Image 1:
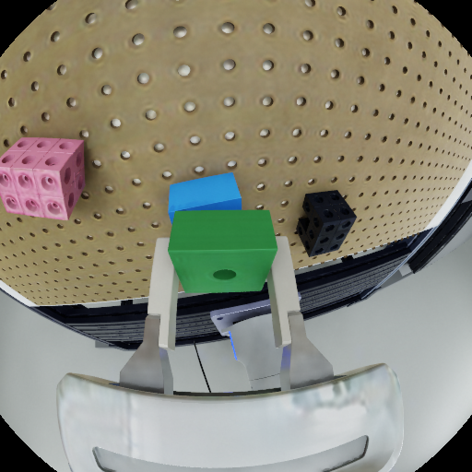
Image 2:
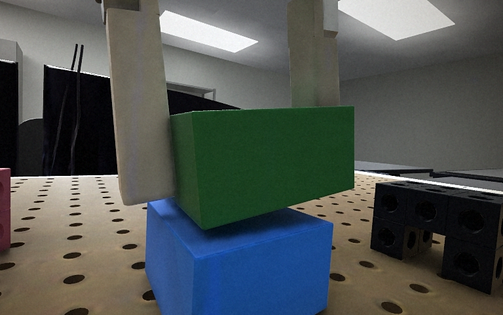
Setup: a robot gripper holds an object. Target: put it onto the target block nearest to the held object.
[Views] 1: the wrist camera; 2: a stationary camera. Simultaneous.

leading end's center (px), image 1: (222, 238)
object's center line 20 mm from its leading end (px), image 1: (222, 261)
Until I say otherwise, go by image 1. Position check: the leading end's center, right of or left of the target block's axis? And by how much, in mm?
9.9 mm right
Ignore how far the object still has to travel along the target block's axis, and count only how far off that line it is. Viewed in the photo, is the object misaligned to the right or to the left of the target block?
Right
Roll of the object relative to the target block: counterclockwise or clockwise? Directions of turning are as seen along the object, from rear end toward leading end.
clockwise
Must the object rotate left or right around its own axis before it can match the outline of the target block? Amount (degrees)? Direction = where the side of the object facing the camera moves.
5 degrees left
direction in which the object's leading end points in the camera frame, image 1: [-0.05, -0.79, 0.61]
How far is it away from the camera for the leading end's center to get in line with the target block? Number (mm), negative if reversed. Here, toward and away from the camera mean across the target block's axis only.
2.5
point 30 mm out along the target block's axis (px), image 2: (233, 134)
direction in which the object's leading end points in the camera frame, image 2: [0.06, 0.99, 0.14]
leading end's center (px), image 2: (248, 187)
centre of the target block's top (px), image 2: (229, 211)
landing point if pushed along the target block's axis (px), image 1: (220, 230)
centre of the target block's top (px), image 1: (208, 234)
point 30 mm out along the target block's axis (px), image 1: (213, 267)
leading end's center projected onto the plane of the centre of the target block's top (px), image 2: (247, 207)
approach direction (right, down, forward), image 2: [-0.06, 1.00, 0.06]
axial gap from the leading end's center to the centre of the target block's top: 8.5 mm
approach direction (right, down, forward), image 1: [-0.20, -0.77, 0.61]
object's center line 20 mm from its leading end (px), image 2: (245, 139)
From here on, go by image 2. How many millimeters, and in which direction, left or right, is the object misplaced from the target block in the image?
7.1 mm, right
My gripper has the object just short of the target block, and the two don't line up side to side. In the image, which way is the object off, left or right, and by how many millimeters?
Right, 7.1 mm
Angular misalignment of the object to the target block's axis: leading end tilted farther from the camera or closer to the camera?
farther
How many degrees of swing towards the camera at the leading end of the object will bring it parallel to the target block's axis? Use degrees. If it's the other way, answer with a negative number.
5
